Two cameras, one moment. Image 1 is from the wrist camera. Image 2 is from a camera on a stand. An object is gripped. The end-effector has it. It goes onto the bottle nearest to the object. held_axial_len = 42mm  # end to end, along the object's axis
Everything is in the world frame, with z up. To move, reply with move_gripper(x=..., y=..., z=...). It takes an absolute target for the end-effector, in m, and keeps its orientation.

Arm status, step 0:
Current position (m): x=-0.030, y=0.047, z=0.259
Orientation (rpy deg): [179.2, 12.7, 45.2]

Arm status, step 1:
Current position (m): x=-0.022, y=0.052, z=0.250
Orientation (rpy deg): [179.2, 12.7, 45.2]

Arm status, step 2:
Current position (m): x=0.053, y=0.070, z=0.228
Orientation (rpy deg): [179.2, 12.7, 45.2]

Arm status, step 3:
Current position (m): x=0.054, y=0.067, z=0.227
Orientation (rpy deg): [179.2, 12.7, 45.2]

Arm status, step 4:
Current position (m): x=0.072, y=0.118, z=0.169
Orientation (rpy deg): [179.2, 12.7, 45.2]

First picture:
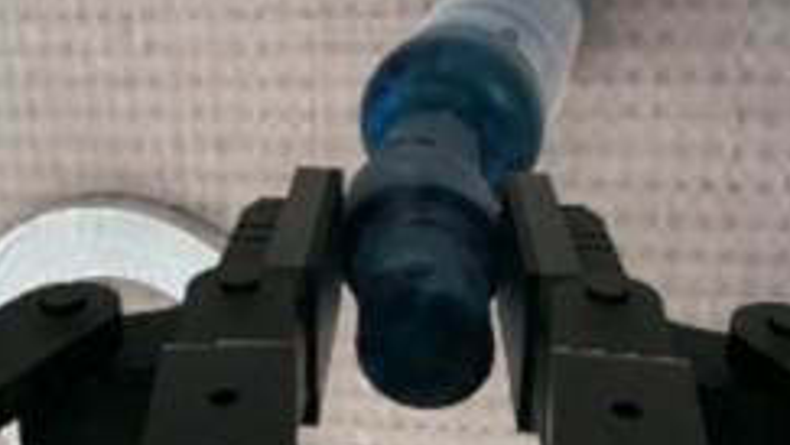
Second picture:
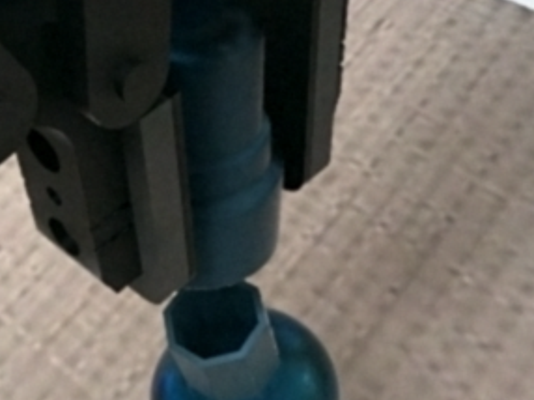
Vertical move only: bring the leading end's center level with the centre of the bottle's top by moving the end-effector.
move_gripper(x=0.072, y=0.118, z=0.151)
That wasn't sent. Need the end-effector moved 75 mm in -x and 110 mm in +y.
move_gripper(x=-0.003, y=0.228, z=0.169)
